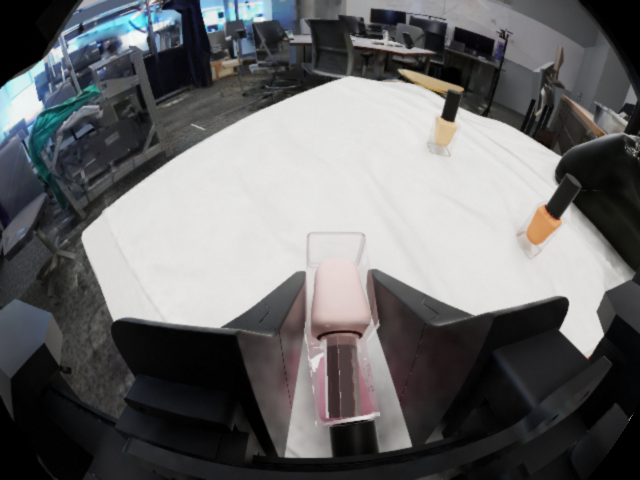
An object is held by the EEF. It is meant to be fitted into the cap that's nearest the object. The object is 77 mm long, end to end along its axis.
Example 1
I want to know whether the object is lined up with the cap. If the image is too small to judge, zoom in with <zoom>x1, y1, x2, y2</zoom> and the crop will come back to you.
<zoom>260, 290, 430, 460</zoom>
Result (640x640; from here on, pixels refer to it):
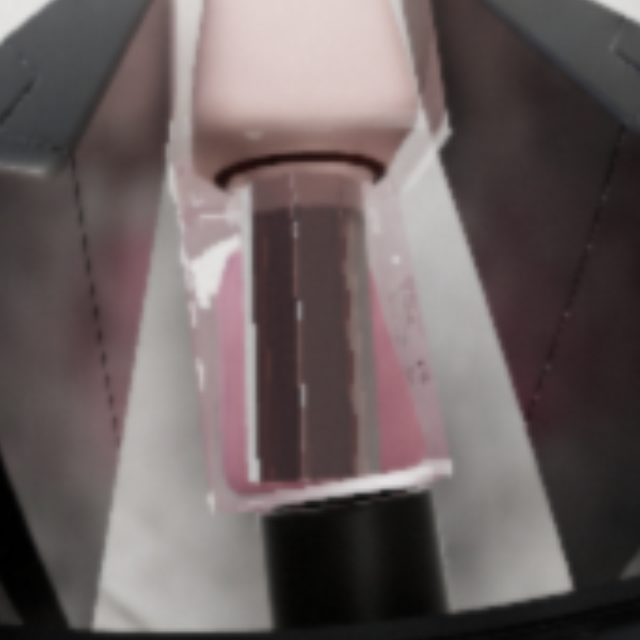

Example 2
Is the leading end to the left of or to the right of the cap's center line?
left

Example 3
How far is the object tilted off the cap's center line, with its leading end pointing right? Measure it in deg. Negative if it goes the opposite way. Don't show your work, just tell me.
-5.2

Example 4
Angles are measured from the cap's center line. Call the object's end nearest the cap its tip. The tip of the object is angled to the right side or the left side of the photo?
It is angled to the left side.

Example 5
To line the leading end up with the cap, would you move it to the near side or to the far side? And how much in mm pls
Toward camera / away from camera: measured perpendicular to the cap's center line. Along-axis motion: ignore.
Can't tell exactly from this view: probably between 21.0 mm to the near side and 3.0 mm to the far side. I'd look again from closer, or from another side.

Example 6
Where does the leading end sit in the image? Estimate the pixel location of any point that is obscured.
(314, 479)

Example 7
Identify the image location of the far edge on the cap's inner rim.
(343, 495)

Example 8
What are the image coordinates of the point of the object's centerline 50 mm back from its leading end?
(292, 28)

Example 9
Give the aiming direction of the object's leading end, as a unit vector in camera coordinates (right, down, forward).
[0.02, 0.77, -0.63]

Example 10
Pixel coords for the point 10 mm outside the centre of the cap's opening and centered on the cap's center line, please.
(330, 404)

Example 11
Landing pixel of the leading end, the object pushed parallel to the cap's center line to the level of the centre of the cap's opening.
(318, 503)

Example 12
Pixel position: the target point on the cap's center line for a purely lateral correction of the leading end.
(341, 475)

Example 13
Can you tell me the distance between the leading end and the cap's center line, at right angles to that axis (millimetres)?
2.5 mm
